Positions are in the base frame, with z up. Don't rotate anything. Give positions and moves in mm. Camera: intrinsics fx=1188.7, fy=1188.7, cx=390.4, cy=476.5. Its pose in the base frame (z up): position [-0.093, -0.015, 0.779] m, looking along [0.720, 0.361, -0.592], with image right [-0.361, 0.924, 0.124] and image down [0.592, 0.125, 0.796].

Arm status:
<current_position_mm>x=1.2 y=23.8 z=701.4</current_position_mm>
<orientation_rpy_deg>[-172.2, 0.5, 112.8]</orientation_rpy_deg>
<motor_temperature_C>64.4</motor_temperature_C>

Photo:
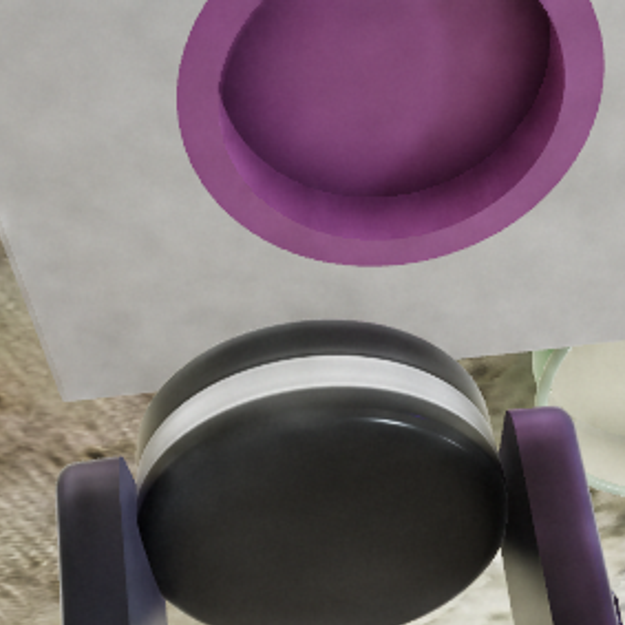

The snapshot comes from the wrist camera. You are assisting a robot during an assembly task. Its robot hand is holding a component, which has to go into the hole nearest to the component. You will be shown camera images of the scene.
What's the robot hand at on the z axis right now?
701.4 mm
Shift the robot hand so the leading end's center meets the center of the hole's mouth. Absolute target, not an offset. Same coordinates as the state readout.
x=-21.6 y=29.2 z=666.5
